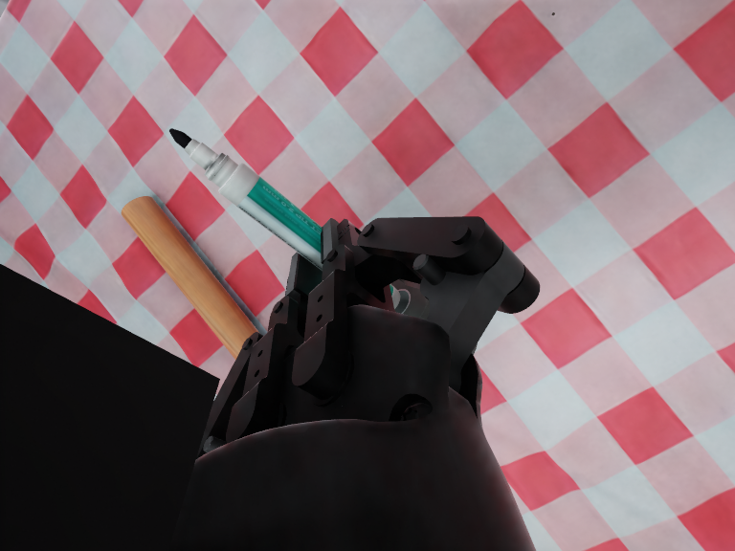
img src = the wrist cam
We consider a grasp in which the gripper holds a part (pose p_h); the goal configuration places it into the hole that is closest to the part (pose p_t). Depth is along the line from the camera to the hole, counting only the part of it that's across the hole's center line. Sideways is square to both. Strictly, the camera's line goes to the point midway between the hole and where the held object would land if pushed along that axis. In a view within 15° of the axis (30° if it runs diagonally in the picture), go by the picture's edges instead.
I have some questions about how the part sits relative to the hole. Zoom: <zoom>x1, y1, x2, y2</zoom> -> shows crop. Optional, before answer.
<zoom>330, 250, 430, 350</zoom>
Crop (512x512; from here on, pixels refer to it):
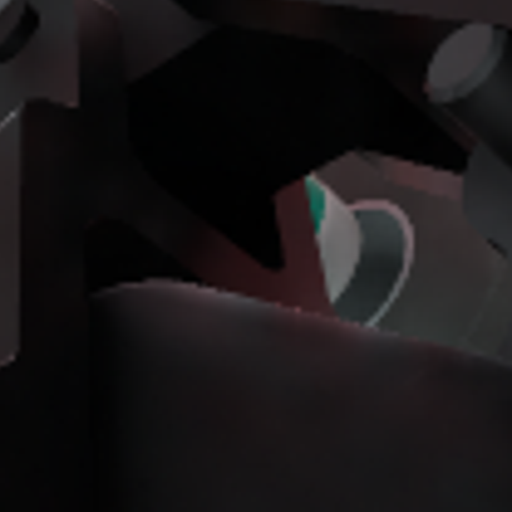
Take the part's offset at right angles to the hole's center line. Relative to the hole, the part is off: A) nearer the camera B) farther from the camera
B
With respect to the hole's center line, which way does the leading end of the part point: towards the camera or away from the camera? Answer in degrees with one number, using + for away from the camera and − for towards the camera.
-4
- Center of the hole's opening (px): [338, 278]
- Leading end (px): [311, 275]
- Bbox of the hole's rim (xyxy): [274, 208, 405, 351]
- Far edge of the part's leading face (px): [281, 250]
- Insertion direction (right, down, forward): [0.66, 0.55, 0.50]
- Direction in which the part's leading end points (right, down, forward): [0.70, 0.56, 0.45]
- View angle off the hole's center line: 54 deg
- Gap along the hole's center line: 2 mm
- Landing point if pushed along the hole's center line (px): [321, 283]
